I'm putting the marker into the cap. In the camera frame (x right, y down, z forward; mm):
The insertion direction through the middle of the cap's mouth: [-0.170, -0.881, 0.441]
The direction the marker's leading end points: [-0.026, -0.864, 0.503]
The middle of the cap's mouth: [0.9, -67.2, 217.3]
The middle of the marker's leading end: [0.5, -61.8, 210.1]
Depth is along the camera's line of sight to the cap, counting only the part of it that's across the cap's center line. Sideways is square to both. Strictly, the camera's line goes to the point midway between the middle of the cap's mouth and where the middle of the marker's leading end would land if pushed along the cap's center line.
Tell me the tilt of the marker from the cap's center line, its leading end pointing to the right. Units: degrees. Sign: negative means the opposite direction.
8
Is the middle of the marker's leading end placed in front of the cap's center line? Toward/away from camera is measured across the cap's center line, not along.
Yes
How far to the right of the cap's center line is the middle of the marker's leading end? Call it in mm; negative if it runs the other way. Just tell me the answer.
-1.1
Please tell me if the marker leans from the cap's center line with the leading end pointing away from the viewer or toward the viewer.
Away
